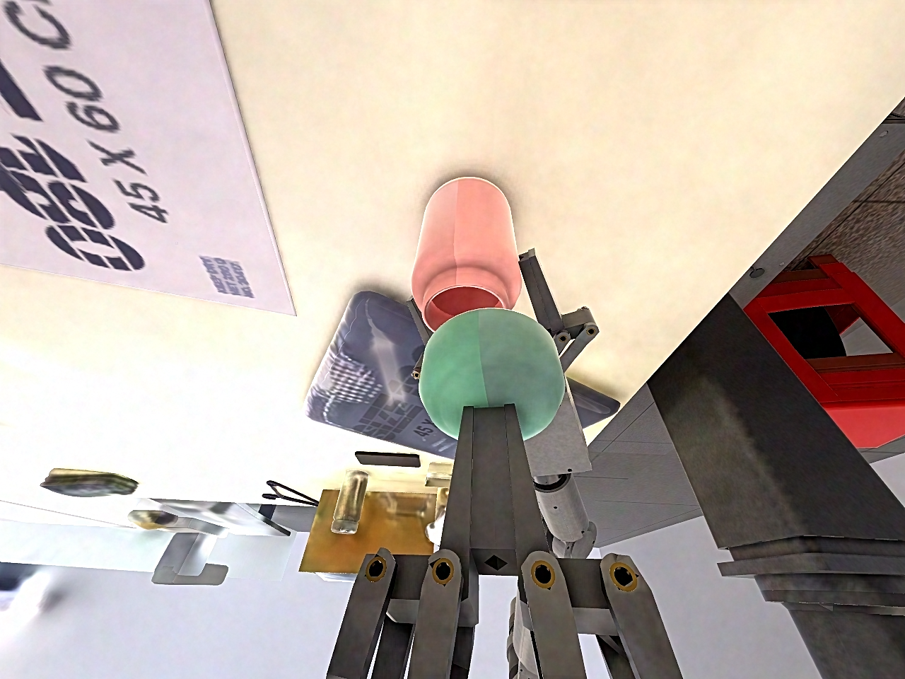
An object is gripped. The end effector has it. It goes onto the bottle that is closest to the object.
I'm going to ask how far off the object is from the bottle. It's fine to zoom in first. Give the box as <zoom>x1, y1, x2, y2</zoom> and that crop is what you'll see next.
<zoom>360, 200, 610, 450</zoom>
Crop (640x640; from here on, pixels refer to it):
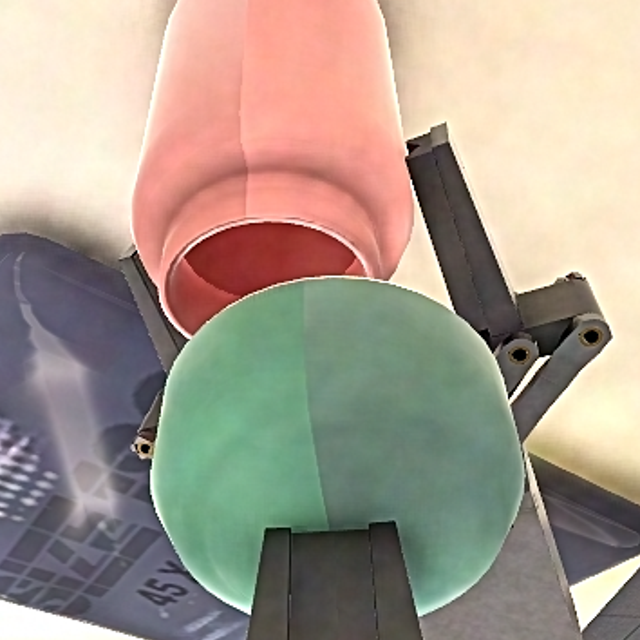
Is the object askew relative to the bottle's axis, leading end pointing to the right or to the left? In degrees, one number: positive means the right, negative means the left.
1
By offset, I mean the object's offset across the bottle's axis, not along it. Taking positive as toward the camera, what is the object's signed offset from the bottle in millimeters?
+1.3 mm
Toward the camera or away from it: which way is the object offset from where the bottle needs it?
Toward
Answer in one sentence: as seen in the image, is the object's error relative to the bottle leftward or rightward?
Its error is rightward.
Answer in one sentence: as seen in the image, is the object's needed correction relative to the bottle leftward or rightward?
Its needed correction is leftward.
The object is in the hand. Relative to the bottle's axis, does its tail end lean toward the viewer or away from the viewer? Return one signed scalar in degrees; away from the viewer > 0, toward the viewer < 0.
-15
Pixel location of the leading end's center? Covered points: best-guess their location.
x=329, y=412
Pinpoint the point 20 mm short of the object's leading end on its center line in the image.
x=332, y=475
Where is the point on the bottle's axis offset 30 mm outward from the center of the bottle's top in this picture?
x=266, y=387
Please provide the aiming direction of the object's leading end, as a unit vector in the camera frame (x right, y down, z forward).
[0.08, -0.57, 0.82]
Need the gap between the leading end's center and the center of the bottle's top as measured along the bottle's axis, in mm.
38.0 mm
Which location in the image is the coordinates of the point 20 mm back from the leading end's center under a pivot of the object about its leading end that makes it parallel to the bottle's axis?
x=332, y=491
